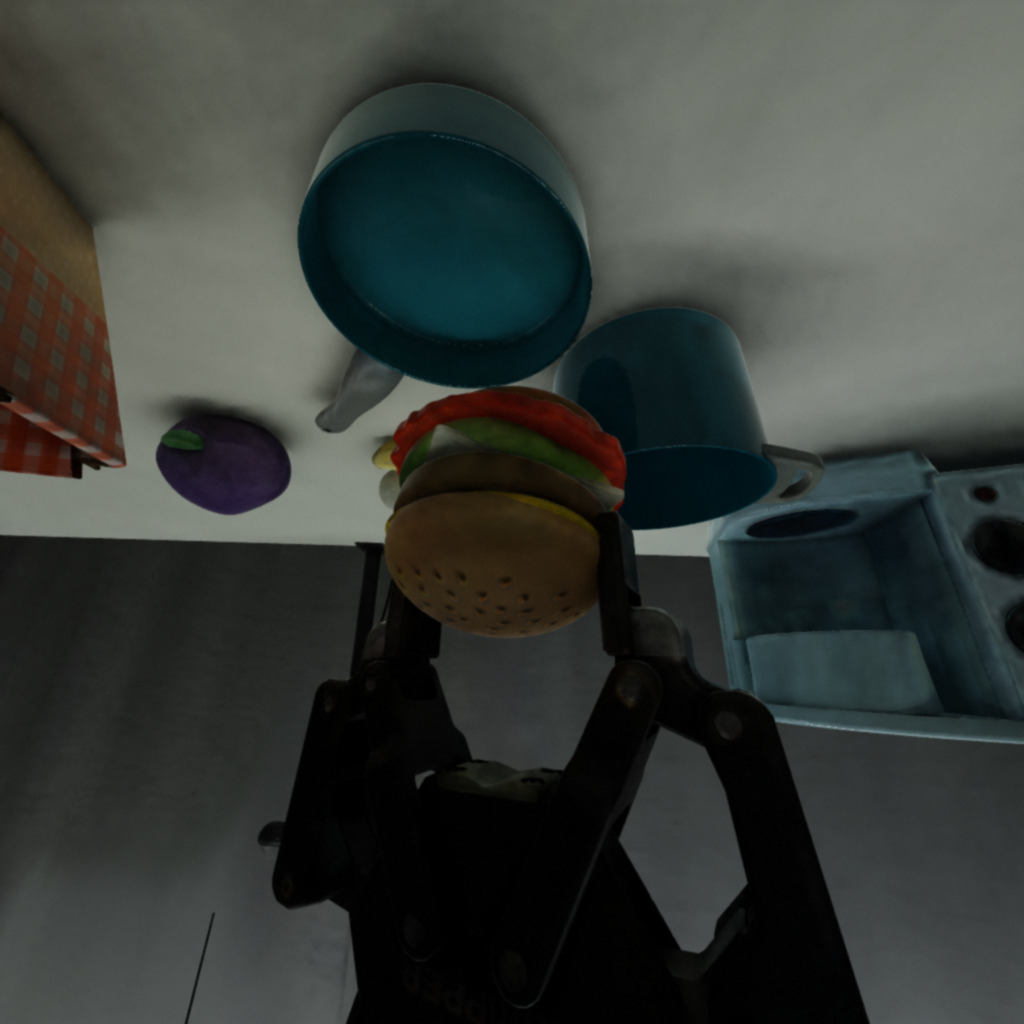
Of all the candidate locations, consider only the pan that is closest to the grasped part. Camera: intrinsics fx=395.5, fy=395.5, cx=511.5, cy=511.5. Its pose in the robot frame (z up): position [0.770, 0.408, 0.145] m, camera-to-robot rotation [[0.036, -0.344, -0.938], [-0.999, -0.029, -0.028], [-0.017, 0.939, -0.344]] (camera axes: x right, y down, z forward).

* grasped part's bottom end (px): (519, 450)
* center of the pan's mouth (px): (451, 300)
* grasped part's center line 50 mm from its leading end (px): (495, 574)
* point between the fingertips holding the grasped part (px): (505, 519)
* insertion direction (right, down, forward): [0.02, -0.94, 0.34]
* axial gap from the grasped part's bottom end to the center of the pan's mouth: 65.5 mm
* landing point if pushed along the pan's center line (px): (521, 314)
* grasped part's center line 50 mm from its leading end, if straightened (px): (518, 586)
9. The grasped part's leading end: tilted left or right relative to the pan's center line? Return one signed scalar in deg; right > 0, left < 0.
9
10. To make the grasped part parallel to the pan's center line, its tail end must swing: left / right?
right
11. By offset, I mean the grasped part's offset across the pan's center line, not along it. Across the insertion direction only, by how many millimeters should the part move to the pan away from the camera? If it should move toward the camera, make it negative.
-3.9 mm
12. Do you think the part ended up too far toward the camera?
No
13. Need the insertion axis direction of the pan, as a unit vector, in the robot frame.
[0.00, 0.00, -1.00]
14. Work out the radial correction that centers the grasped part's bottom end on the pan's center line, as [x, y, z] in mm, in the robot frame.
[5.8, 29.0, 0.0]
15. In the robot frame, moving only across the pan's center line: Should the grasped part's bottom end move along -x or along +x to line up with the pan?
+x
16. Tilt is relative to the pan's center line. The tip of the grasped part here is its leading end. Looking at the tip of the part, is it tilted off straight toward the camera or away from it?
Away
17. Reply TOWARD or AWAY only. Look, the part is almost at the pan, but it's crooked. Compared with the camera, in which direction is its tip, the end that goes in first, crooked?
AWAY
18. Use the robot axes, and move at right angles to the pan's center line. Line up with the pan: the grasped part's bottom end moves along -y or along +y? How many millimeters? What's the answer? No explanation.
+y, 29.0 mm
